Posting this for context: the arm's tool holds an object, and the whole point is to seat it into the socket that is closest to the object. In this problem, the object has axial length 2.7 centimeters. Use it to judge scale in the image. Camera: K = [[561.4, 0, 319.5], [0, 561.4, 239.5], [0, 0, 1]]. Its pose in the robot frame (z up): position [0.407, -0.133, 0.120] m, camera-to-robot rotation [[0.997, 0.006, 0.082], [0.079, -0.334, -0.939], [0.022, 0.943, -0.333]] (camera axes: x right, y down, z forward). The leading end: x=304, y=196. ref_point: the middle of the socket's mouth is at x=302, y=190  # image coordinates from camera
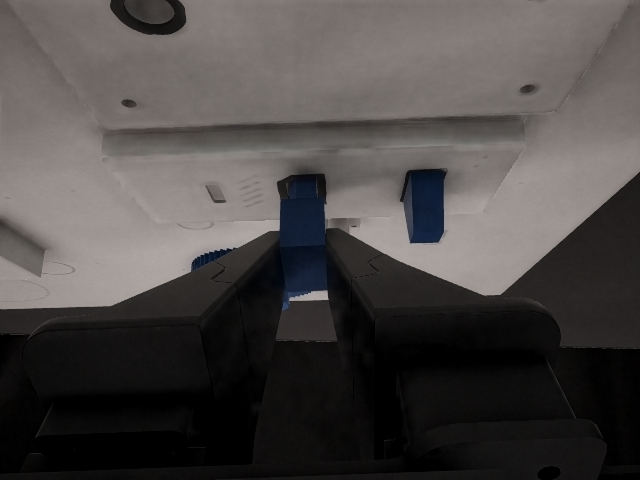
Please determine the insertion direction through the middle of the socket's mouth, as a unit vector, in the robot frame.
[0.00, 0.00, -1.00]

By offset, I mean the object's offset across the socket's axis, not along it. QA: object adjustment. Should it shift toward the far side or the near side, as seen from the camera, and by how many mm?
Far side, 6.7 mm

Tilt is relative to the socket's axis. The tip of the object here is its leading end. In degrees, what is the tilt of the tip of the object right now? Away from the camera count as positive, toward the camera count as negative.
+19°

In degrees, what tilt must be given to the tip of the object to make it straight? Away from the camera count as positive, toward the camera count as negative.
-19°

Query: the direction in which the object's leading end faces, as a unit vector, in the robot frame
[0.02, -0.32, -0.95]

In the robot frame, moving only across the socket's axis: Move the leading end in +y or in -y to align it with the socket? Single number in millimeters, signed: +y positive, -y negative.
-6.8

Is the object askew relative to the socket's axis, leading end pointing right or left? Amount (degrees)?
0°

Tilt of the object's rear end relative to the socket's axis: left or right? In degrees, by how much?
0°

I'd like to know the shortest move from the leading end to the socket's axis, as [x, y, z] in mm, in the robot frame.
[-0.2, -6.8, 0.0]

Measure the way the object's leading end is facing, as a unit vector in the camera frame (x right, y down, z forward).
[-0.02, -0.78, 0.62]

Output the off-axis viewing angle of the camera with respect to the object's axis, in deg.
47

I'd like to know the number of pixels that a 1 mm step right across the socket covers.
3.2

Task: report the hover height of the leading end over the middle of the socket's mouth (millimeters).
4.8

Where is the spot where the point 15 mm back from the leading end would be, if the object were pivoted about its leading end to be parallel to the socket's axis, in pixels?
x=305, y=243

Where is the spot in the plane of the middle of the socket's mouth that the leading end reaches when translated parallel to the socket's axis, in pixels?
x=304, y=181

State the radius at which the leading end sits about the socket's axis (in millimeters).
6.8
